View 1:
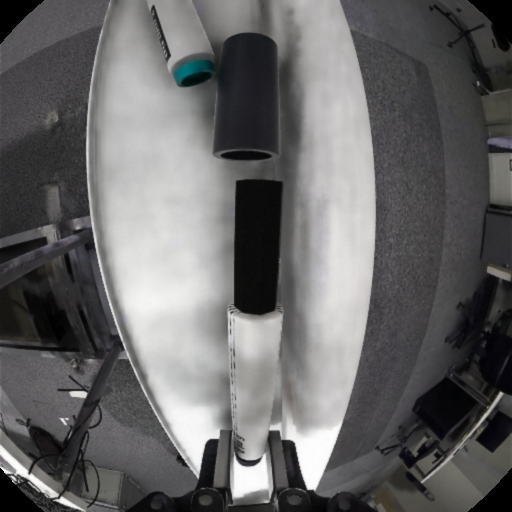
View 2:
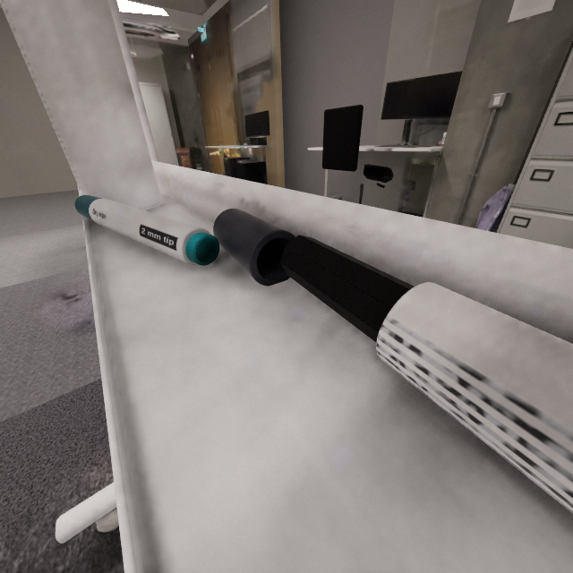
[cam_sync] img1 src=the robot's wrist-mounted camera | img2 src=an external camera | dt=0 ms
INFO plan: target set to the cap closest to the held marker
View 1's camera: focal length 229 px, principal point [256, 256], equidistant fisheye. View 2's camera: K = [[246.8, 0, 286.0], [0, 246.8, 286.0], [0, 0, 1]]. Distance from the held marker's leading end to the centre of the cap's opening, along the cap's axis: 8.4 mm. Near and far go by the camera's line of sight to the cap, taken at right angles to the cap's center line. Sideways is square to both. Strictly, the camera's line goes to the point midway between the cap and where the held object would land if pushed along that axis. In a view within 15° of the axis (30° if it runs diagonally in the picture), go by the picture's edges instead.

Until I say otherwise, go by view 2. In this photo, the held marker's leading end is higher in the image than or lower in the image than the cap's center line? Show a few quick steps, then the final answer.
Leading end at [299, 256], cap at [276, 259]
Gap along the axis ≈ 8.4 mm
Pushed straight in, it lands at [285, 247]
Its miss has a component of 14.6 px up in the image
Scale that way ≈ 2.98 px/mm
Offset = 14.6 / 2.98 = 4.9 mm
=> Higher
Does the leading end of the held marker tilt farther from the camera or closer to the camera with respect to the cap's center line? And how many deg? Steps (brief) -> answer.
If it were straight, the held marker would be seen about 41° from end-on
It's seen about 40° from end-on
Its rear end leans 41 - 40 = 1° closer to the camera, so its leading end points farther from the camera
=> Farther, 1°
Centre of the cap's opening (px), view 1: [246, 154]
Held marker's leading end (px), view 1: [260, 181]
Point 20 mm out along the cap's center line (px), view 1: [245, 220]
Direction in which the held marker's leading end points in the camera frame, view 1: [0.03, -0.97, -0.23]
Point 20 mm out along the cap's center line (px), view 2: [312, 284]
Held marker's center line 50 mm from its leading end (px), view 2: [469, 361]
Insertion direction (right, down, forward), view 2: [-0.53, -0.43, 0.73]
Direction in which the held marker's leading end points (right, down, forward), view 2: [-0.51, -0.43, 0.74]
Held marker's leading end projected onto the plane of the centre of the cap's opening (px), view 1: [260, 153]
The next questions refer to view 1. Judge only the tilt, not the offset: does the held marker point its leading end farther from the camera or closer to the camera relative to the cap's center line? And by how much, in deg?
0°
